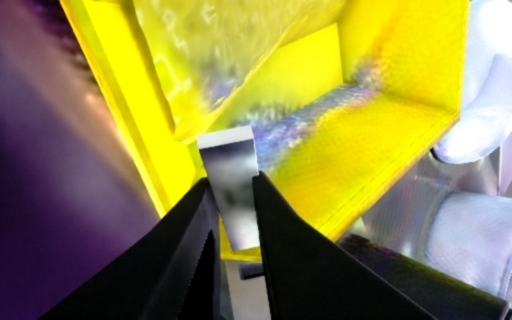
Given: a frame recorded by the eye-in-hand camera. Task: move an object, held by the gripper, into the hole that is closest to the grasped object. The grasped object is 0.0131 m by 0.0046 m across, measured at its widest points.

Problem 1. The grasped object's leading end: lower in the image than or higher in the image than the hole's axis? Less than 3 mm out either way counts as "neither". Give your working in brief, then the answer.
Leading end at (248, 242), hole at (256, 268)
Gap along the axis ≈ 30.5 mm
Pushed straight in, it lands at (252, 259)
Its miss has a component of 9.0 px up in the image
Scale that way ≈ 2.35 px/mm
Offset = 9.0 / 2.35 = 3.8 mm
Answer: Higher
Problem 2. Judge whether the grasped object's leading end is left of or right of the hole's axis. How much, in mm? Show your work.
Leading end at (248, 242), hole at (256, 268)
Gap along the axis ≈ 30.5 mm
Pushed straight in, it lands at (252, 259)
Its miss has a component of 3.8 px left
Scale that way ≈ 2.28 px/mm
Offset = 3.8 / 2.28 = 1.7 mm
Answer: Left, 1.7 mm
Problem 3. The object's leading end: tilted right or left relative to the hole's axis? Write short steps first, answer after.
Leading end at (248, 242)
50 mm back along its center line: (228, 150)
If it were straight, that would be at (235, 185)
The difference has a component of 8.5 px left
At about 4.26 px/mm, that's 8.5 / 4.26 = 2.0 mm
Its tail end leans asin(2.0 / 50) = 2° that way, so its leading end points right
Answer: Right
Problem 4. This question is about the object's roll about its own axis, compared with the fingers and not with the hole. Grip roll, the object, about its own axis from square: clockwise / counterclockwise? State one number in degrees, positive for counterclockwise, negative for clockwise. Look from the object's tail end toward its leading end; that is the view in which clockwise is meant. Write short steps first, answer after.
Across its leading end, its midline runs from (230, 245) to (266, 238)
Square in the fingers, that would run from (230, 244) to (266, 240)
So it's rolled about 6° counterclockwise
Answer: 6
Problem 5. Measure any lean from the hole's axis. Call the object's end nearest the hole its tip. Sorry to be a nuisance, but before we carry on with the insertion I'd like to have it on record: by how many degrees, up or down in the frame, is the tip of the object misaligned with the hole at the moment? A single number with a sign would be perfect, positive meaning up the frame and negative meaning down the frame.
-11°
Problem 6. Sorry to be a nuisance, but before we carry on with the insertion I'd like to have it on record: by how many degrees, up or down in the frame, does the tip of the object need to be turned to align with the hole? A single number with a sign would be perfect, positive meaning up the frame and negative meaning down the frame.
+11°
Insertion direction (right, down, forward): [0.04, 0.47, 0.88]
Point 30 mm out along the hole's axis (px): (253, 253)
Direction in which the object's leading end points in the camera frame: [0.08, 0.64, 0.77]
